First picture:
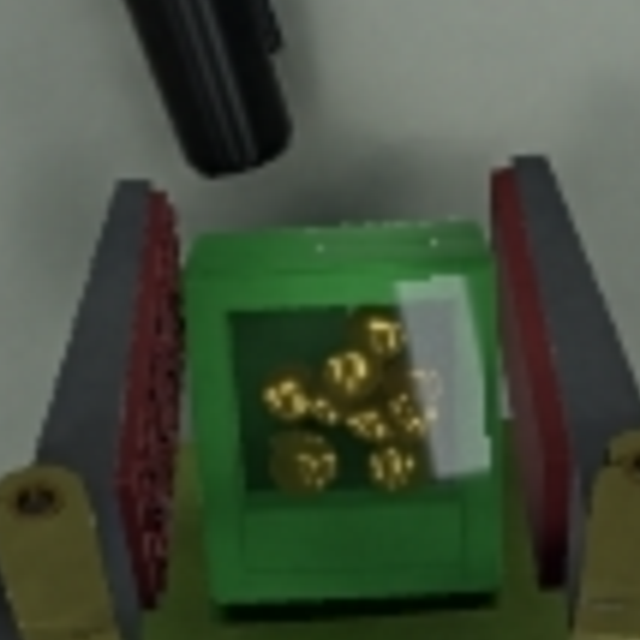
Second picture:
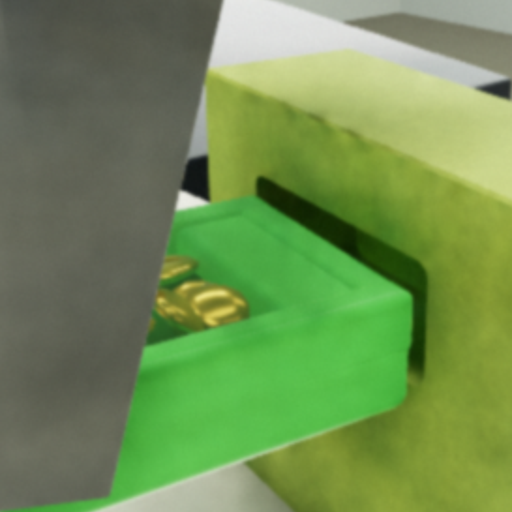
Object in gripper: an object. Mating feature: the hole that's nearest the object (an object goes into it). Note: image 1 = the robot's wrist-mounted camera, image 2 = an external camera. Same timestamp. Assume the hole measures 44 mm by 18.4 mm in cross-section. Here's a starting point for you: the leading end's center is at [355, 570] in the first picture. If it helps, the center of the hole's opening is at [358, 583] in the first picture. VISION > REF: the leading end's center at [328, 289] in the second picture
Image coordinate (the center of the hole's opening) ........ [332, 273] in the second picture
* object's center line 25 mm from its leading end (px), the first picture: [348, 428]
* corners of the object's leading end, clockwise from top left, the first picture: [218, 545], [492, 533], [501, 594], [210, 606]
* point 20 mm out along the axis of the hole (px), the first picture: [349, 470]
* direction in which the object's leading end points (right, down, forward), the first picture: [0.07, 0.96, 0.26]
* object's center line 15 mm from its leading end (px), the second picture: [236, 314]
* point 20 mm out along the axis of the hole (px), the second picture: [208, 307]
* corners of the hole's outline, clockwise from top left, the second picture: [255, 172], [428, 266], [423, 393], [258, 278]
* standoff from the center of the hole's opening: 0.1 cm
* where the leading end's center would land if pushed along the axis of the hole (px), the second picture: [333, 288]
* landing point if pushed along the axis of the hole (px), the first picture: [356, 575]
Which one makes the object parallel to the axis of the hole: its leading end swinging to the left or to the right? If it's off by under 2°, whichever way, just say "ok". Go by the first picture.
ok
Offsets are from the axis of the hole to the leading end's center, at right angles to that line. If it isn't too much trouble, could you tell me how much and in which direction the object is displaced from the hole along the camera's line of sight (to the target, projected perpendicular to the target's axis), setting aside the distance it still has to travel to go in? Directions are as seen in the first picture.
2 mm away from the camera
